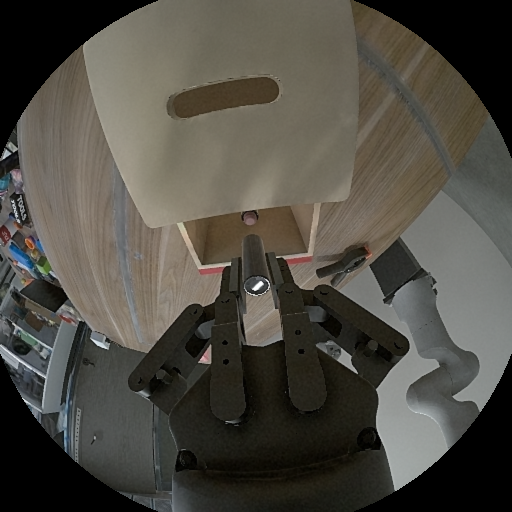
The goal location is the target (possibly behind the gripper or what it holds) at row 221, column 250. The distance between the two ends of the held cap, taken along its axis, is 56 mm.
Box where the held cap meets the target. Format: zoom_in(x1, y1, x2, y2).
zoom_in(210, 180, 310, 280)
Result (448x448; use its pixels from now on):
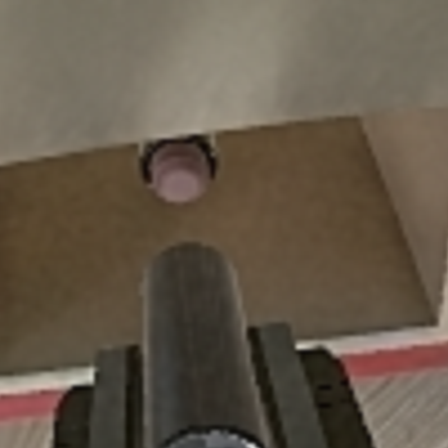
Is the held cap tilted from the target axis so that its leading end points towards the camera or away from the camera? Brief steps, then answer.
Leading end at (189, 284)
30 mm back along its center line: (199, 371)
If it were straight, that would be at (198, 402)
The difference has a component of 26.6 px towards the camera
At about 3.79 px/mm, that's 26.6 / 3.79 = 7.0 mm
Its back end leans asin(7.0 / 30) = 13° that way, so its leading end points away from the camera
So: Away
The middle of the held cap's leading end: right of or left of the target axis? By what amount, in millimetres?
0.3 mm right
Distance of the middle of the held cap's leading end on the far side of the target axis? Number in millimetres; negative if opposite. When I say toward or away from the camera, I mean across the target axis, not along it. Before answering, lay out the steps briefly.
Leading end at (189, 284), target at (180, 186)
Gap along the axis ≈ 12.6 mm
Pushed straight on, it lands at (186, 243)
Its miss has a component of 57.2 px away from the camera
Scale that way ≈ 3.87 px/mm
Offset = 57.2 / 3.87 = 14.8 mm
So: 14.8
